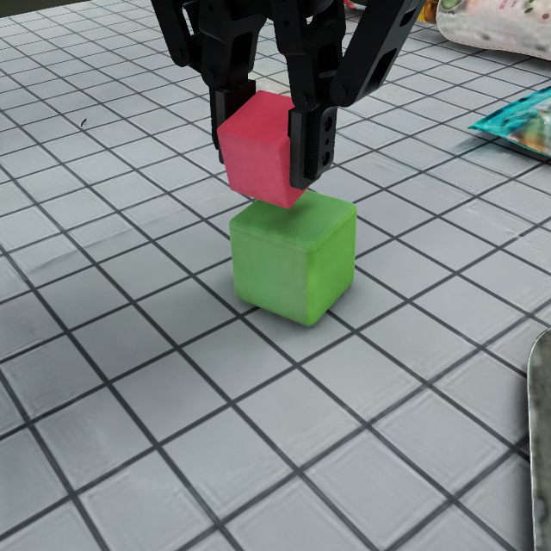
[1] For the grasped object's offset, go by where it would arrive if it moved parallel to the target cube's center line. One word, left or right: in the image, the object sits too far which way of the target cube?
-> left
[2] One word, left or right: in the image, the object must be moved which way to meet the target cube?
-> right
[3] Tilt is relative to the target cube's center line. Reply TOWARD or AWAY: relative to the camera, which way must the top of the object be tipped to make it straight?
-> AWAY
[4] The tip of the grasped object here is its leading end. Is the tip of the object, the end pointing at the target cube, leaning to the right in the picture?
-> Yes
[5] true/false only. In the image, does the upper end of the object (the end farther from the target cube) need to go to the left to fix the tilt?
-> false
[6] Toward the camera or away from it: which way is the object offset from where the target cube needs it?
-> Away
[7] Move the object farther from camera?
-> No
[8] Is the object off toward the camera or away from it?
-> away
